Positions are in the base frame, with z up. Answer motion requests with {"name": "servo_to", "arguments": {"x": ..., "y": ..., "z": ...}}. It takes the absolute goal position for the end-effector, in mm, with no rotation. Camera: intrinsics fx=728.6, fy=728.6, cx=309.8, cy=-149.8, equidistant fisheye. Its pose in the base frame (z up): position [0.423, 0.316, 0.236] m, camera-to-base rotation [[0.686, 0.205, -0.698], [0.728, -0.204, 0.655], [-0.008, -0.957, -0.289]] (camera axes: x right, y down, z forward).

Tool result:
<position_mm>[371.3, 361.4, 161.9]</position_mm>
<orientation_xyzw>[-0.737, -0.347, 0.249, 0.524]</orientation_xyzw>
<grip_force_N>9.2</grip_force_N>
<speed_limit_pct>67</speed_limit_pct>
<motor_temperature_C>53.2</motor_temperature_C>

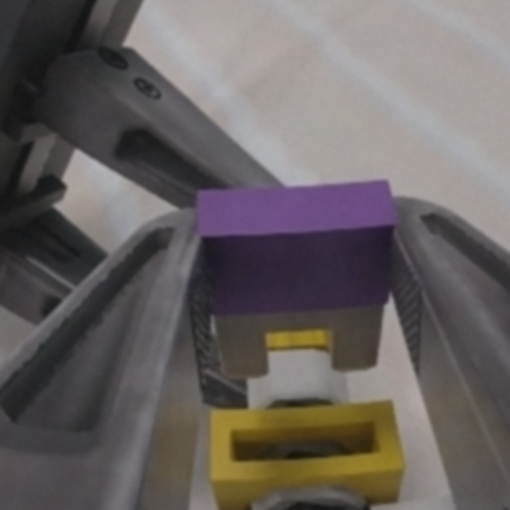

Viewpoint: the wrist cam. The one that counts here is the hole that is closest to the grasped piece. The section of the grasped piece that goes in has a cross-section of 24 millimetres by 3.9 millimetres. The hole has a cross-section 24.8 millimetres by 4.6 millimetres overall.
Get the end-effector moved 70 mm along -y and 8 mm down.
{"name": "servo_to", "arguments": {"x": 371.3, "y": 291.4, "z": 153.9}}

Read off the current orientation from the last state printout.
[-0.737, -0.347, 0.249, 0.524]
